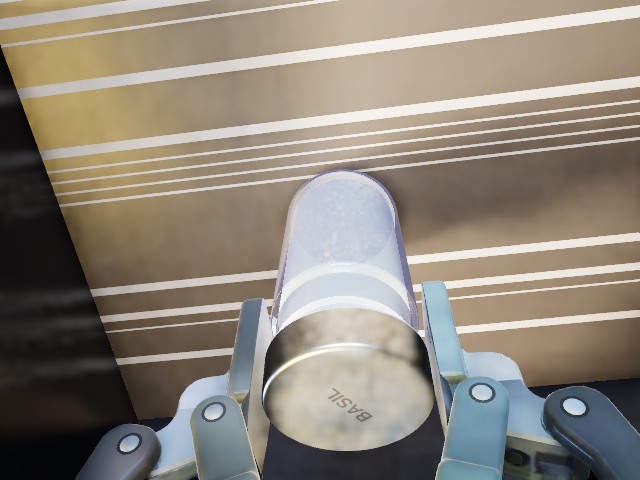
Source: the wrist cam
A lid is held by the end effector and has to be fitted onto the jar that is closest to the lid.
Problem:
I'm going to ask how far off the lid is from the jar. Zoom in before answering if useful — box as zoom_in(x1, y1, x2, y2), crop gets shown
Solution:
zoom_in(160, 190, 450, 480)
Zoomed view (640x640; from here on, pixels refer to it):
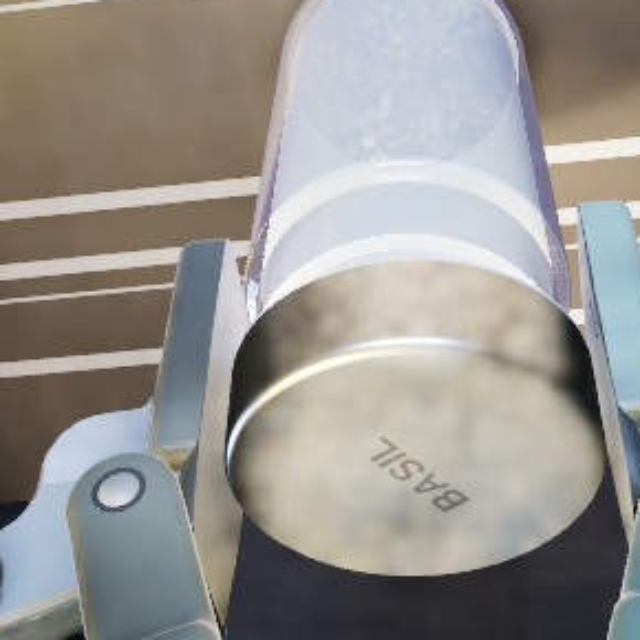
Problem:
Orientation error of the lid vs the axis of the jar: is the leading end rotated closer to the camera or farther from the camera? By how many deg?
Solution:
closer, 11°
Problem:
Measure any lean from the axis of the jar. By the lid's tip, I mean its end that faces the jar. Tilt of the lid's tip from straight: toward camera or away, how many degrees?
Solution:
Toward, 11°
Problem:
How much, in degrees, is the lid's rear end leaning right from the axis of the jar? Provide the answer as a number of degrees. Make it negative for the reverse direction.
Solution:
1
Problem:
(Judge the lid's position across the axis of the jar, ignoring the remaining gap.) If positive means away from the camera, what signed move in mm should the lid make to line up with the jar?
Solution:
-2 mm
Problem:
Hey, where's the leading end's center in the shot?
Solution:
(411, 381)
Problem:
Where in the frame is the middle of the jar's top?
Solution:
(407, 308)
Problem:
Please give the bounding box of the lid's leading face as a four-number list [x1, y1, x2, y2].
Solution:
[232, 254, 590, 488]
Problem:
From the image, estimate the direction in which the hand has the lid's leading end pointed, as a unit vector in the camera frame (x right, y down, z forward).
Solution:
[0.01, -0.63, 0.78]
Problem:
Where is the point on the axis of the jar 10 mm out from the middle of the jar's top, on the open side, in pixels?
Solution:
(407, 356)
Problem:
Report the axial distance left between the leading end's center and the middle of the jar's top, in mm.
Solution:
13 mm
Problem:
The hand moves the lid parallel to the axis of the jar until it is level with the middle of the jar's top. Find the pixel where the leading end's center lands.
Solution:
(410, 319)
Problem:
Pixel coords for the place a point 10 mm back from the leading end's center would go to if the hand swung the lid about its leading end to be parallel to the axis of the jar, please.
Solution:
(412, 436)
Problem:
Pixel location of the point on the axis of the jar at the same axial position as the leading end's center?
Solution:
(408, 369)
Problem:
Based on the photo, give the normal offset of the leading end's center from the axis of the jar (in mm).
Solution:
2 mm
